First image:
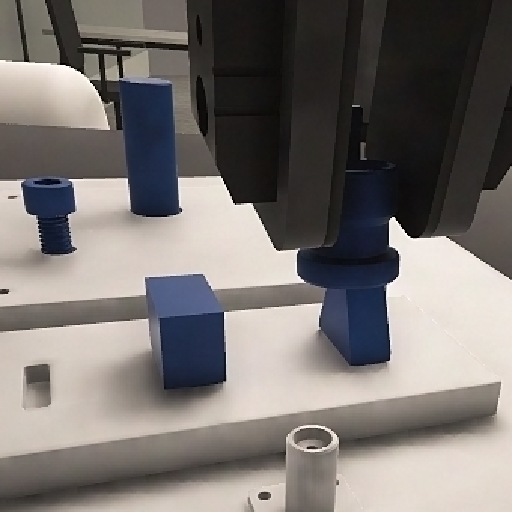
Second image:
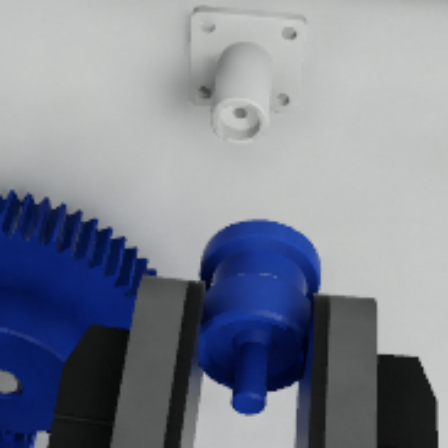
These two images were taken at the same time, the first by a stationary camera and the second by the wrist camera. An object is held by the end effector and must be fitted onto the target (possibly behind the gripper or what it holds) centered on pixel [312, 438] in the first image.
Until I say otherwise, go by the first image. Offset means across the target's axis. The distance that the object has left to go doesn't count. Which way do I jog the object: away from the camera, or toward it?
toward
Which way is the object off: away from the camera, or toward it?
away
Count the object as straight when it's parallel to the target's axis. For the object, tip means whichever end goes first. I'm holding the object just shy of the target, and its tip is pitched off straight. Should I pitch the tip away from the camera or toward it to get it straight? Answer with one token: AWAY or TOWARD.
AWAY
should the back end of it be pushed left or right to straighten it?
right
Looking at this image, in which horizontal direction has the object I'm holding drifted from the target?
To the right.
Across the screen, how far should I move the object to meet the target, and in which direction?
4.2 mm to the left
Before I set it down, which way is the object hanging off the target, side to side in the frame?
Right
